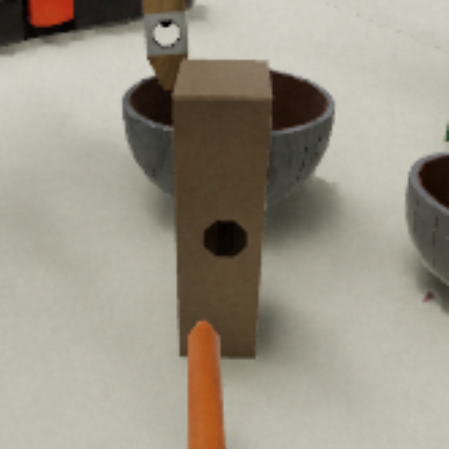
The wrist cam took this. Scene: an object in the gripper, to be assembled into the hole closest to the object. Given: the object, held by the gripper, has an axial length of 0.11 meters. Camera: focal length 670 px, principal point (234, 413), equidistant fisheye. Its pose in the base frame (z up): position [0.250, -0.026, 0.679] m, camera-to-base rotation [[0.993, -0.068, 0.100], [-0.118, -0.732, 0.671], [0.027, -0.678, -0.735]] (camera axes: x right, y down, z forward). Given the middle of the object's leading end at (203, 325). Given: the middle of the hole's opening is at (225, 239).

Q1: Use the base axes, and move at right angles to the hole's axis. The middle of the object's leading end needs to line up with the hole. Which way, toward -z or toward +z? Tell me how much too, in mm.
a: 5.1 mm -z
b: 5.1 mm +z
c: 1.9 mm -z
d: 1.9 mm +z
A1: b
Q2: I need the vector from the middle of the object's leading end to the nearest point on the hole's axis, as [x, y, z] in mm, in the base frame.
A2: [4.2, -0.5, 5.1]
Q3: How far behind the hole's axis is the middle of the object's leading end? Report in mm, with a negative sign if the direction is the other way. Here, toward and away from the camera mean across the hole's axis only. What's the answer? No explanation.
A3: +5.3
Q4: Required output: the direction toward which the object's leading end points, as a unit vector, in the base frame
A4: [0.07, 0.99, -0.12]
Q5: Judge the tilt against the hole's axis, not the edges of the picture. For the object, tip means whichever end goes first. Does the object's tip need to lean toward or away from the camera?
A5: It needs to lean toward the camera.
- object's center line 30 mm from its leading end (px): (205, 414)
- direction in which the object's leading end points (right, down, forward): [-0.05, -0.65, 0.76]
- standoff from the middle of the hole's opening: 27.1 mm
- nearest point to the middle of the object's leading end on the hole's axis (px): (222, 307)
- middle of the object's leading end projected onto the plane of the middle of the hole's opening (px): (207, 256)
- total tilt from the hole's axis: 8°
